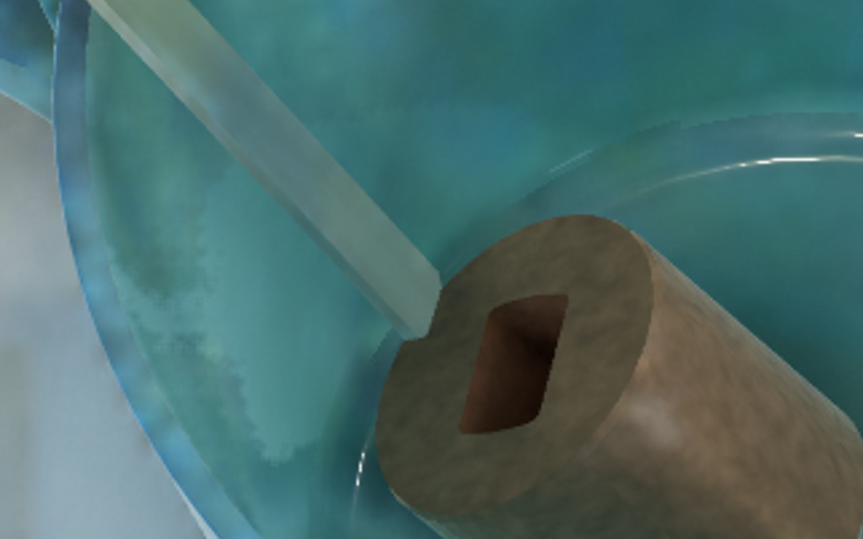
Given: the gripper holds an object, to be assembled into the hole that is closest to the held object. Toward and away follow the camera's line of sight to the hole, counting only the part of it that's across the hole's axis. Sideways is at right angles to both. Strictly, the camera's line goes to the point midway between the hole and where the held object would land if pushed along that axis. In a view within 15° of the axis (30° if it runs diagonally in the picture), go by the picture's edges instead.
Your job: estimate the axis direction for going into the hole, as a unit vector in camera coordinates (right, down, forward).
[0.56, 0.52, 0.65]
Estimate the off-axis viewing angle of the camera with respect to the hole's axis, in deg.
53
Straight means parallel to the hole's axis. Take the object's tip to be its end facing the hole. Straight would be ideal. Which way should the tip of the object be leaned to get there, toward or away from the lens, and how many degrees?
Toward the lens, 8°
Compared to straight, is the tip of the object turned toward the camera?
No
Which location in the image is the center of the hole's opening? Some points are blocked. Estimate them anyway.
(513, 363)
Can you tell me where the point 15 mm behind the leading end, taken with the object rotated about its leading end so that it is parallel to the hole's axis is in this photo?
(265, 176)
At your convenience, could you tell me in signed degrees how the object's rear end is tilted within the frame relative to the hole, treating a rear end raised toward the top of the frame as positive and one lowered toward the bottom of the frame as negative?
+5°
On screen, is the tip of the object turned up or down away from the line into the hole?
down
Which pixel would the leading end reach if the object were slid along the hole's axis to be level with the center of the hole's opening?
(490, 364)
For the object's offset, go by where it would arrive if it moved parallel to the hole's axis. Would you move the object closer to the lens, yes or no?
Yes
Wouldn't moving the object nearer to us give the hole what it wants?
Yes
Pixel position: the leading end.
(426, 310)
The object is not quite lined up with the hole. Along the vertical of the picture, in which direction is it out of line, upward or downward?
Downward
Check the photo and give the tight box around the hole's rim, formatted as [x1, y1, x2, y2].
[455, 286, 572, 440]
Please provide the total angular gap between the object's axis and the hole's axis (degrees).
9
